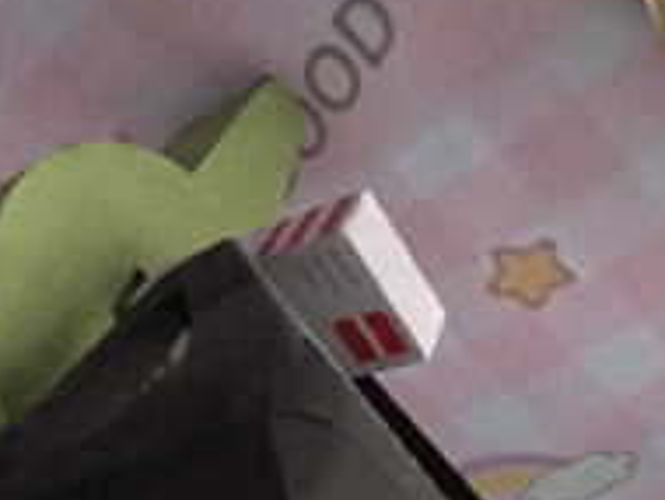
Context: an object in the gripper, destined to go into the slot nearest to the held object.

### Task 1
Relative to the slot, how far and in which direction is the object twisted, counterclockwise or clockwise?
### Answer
It's twisted 6° clockwise.

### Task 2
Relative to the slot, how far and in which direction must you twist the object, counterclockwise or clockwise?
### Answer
Twist it 6° counterclockwise.

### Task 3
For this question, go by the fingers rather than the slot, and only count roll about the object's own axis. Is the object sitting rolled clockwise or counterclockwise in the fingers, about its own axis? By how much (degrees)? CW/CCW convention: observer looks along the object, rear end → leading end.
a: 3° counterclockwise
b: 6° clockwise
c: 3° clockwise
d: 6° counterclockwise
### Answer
b

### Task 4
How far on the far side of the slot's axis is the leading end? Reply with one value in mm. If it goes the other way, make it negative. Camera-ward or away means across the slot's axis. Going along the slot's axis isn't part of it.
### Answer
-0.4

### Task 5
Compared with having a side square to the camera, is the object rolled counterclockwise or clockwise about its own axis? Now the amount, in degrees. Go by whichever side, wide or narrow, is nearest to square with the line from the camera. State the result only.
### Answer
30° counterclockwise

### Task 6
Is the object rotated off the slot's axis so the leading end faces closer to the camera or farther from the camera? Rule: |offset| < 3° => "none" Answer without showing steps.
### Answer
Farther

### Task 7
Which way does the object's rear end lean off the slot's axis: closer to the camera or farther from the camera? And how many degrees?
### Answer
6° closer

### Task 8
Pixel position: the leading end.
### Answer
[182, 336]

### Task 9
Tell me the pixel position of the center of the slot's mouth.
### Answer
[173, 340]

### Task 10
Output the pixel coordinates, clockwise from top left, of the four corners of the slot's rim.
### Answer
[137, 265], [229, 364], [209, 414], [109, 313]

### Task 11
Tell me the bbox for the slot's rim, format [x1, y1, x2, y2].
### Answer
[109, 265, 229, 414]

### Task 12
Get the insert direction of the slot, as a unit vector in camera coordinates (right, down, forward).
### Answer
[-0.75, 0.43, 0.50]

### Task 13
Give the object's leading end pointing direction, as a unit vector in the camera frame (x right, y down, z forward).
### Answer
[-0.73, 0.33, 0.60]

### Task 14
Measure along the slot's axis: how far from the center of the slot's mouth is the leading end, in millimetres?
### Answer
2.8 mm

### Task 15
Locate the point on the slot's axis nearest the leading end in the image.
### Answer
[184, 336]

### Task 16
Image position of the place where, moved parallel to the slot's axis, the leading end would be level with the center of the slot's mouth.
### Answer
[171, 340]
